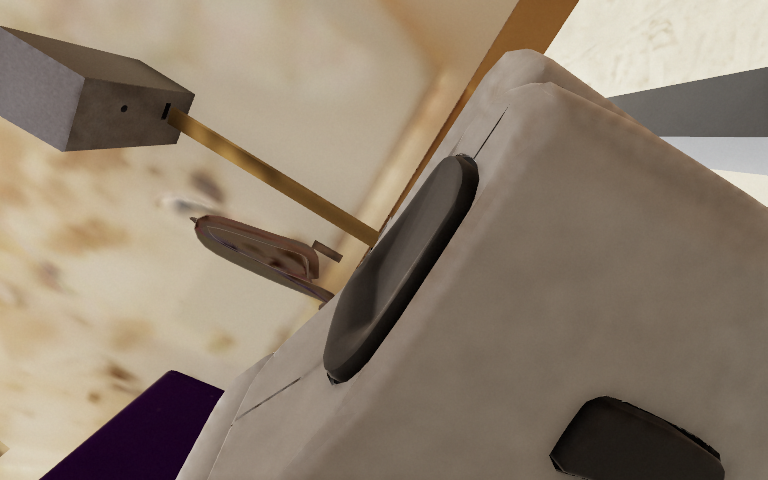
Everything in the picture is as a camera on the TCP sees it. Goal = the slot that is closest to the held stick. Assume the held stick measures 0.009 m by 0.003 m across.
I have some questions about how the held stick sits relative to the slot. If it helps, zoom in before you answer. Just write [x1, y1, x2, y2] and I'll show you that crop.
[140, 70, 240, 170]
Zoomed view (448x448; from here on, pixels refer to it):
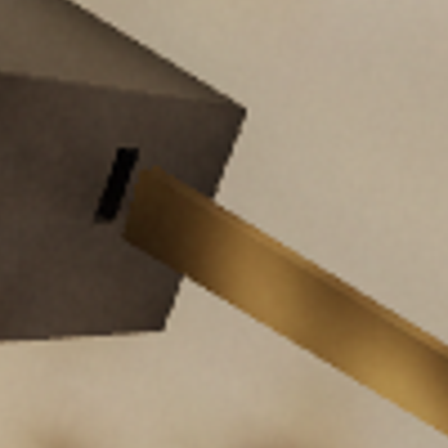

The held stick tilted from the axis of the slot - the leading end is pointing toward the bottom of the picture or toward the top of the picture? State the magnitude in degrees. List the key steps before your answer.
Leading end at (140, 203)
30 mm back along its center line: (364, 340)
If it were straight, that would be at (366, 339)
The difference has a component of 1.1 px toward the bottom of the picture
At about 8.33 px/mm, that's 1.1 / 8.33 = 0.1 mm
Its rear end leans asin(0.1 / 30) = 0° that way
=> 0°

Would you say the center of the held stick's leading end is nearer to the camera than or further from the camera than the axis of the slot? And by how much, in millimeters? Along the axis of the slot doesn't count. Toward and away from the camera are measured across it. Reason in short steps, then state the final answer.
Leading end at (140, 203), slot at (116, 186)
Gap along the axis ≈ 5.1 mm
Pushed straight in, it lands at (100, 179)
Its miss has a component of 16.8 px nearer to the camera
Scale that way ≈ 5.32 px/mm
Offset = 16.8 / 5.32 = 3.2 mm
=> 3.2 mm nearer

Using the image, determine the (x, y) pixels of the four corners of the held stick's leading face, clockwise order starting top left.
(140, 168), (158, 167), (139, 236), (121, 238)

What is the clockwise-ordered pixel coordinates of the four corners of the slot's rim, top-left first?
(119, 147), (140, 149), (113, 223), (92, 222)

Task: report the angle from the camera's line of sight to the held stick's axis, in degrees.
60

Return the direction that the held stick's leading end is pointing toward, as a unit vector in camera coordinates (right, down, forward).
[-0.85, -0.52, -0.08]
